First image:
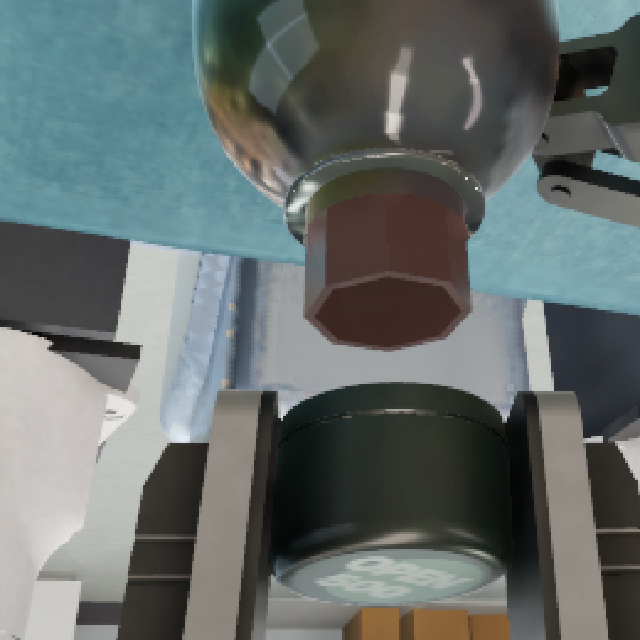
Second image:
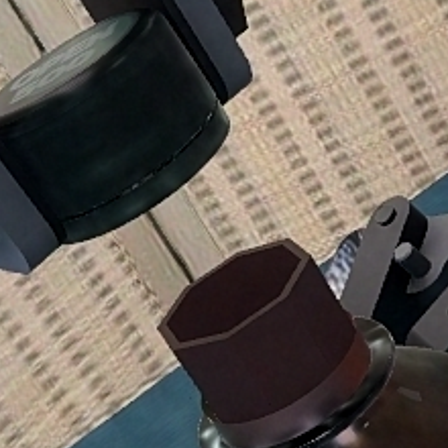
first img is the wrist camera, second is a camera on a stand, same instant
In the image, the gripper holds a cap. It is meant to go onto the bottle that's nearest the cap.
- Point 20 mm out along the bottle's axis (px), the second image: (158, 176)
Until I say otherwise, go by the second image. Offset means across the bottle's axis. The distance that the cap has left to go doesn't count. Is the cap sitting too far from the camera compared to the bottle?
Yes
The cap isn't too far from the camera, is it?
Yes, it is.
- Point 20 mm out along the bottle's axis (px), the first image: (391, 445)
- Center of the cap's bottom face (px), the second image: (139, 177)
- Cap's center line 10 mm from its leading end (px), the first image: (392, 504)
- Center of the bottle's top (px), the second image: (232, 292)
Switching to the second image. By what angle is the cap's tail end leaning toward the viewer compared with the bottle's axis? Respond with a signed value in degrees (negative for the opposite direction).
0
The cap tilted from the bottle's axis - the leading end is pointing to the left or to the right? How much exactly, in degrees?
2 degrees right
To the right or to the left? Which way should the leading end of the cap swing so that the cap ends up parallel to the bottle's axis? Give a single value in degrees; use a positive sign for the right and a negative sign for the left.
-2
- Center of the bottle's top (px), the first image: (388, 314)
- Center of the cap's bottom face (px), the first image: (392, 428)
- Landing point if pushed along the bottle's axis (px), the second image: (211, 289)
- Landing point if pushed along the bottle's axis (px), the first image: (389, 296)
